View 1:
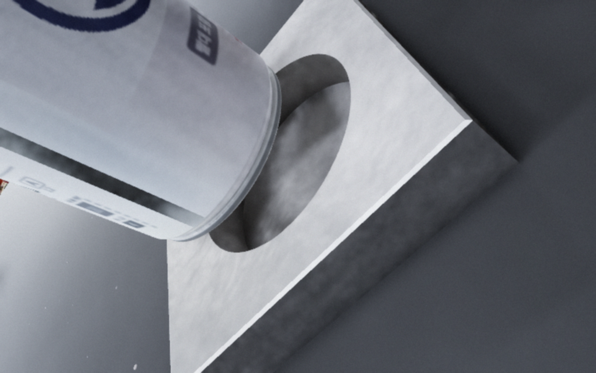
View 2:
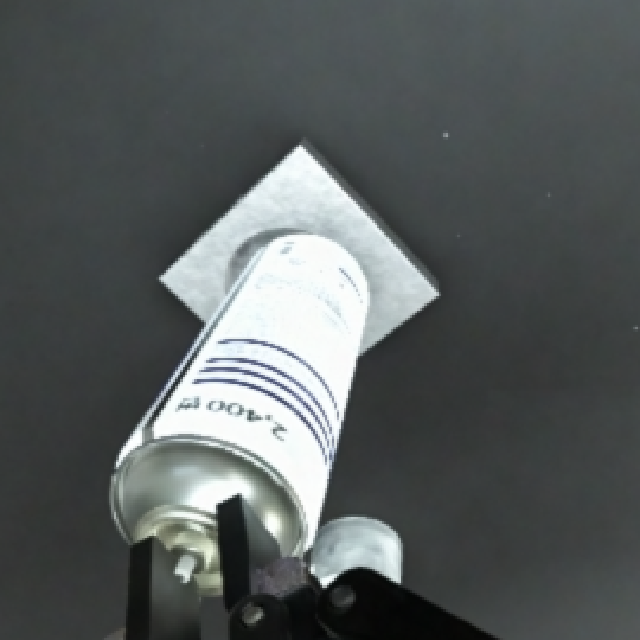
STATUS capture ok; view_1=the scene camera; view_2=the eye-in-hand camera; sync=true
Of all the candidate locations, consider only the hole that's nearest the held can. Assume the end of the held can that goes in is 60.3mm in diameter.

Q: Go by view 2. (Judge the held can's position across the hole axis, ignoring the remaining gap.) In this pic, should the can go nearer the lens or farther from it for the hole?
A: Farther
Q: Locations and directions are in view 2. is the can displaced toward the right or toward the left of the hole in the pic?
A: toward the right
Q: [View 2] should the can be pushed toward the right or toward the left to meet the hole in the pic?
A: toward the left
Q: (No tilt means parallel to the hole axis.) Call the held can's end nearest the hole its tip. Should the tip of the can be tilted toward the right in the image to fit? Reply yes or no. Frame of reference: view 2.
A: no
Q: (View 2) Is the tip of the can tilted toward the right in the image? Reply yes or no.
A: yes
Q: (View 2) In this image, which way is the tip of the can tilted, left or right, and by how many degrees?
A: Right, 3.6 degrees
